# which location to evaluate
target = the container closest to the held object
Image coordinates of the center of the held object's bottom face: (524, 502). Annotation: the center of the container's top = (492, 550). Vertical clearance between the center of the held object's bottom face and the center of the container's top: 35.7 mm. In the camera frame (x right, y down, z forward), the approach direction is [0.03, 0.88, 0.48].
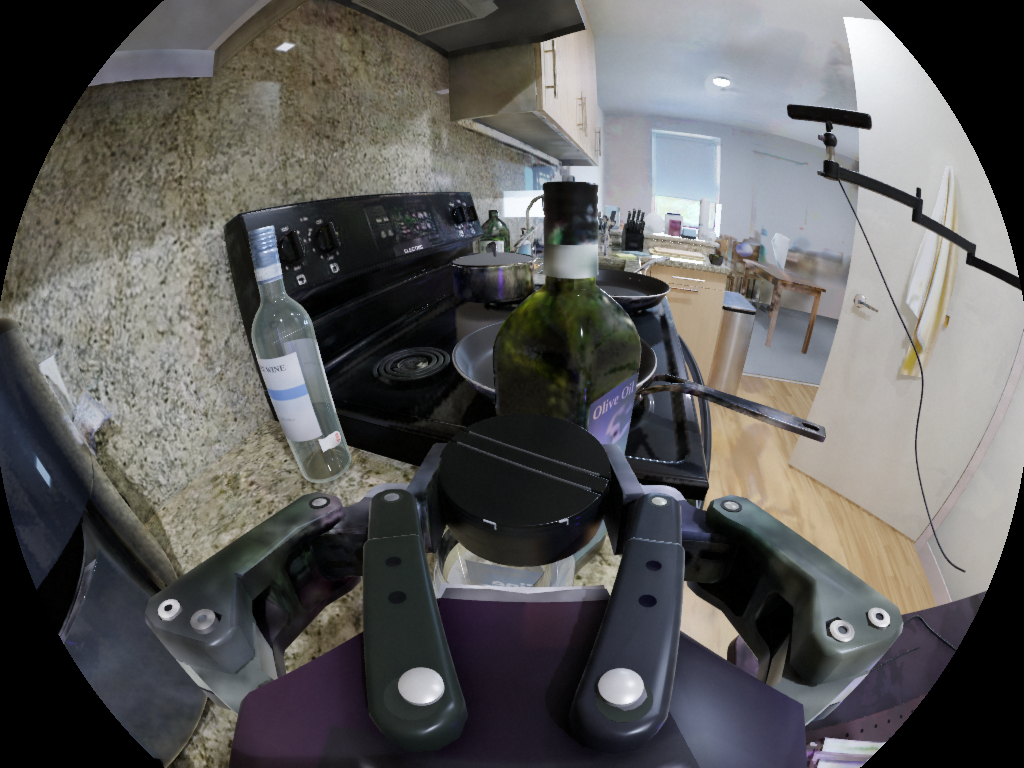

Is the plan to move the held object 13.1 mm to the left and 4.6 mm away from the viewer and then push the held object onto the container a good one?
Yes. It's already straight, so go ahead.

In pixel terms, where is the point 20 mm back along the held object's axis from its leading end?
(524, 458)

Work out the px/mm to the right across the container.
2.3

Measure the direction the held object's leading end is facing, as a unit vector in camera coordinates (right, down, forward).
[0.02, 0.89, 0.46]

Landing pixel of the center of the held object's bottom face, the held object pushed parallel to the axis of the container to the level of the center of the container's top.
(524, 557)
